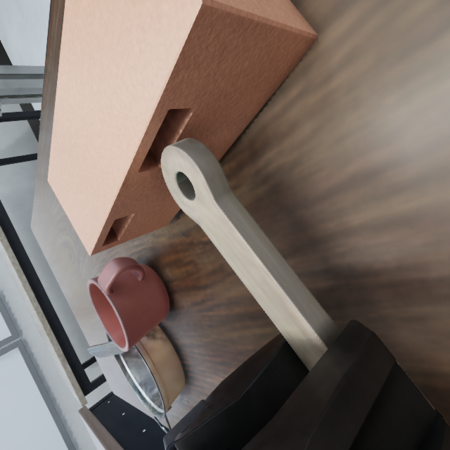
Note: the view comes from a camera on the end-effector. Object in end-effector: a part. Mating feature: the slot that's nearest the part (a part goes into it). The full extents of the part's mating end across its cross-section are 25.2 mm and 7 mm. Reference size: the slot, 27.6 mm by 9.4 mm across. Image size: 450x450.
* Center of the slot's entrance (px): [164, 143]
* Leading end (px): [169, 151]
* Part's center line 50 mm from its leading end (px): [269, 280]
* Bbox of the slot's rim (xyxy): [137, 108, 195, 173]
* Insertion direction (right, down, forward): [-0.54, -0.83, 0.14]
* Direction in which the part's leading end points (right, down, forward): [-0.60, -0.79, 0.12]
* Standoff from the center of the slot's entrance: 1.9 mm
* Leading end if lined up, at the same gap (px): [167, 148]
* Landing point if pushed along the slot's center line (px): [166, 146]
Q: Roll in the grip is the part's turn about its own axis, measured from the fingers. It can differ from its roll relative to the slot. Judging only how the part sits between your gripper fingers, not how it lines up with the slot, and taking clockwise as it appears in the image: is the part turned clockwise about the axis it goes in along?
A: Yes
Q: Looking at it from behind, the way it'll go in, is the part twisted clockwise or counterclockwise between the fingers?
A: clockwise
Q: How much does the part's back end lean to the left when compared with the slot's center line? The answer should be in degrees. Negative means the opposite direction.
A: -4
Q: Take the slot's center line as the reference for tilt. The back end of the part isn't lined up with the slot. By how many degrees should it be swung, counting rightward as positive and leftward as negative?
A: -4°
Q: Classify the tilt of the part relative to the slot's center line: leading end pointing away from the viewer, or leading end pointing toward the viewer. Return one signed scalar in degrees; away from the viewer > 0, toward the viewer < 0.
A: -1
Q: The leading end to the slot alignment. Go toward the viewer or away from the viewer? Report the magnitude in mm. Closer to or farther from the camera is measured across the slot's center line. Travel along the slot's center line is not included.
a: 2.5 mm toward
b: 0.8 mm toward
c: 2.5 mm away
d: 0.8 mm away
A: a
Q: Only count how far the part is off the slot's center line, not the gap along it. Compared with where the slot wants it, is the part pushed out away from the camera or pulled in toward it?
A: Pushed out
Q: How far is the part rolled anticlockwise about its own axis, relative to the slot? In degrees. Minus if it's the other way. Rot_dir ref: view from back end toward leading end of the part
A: 15
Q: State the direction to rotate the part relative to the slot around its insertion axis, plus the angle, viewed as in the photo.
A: clockwise, 15°
